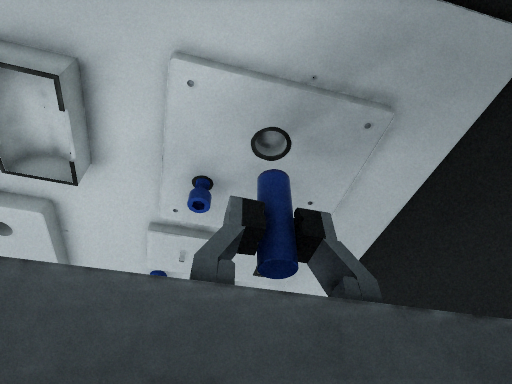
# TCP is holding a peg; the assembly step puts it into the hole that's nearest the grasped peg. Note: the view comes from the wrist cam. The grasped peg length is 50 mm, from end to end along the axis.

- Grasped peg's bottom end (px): [273, 180]
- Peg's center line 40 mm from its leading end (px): [276, 248]
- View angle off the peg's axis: 45°
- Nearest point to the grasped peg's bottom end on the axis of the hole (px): [272, 172]
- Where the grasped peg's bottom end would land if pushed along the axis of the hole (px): [272, 151]

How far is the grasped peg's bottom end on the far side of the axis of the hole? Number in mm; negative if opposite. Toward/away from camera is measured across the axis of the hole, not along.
5.0

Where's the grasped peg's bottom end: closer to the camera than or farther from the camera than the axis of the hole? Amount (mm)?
Farther, 5.0 mm

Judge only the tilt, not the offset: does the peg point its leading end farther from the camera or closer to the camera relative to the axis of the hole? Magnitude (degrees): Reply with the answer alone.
Closer, 3°

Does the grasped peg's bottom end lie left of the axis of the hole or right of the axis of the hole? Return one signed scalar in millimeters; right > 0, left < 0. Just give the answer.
0.4
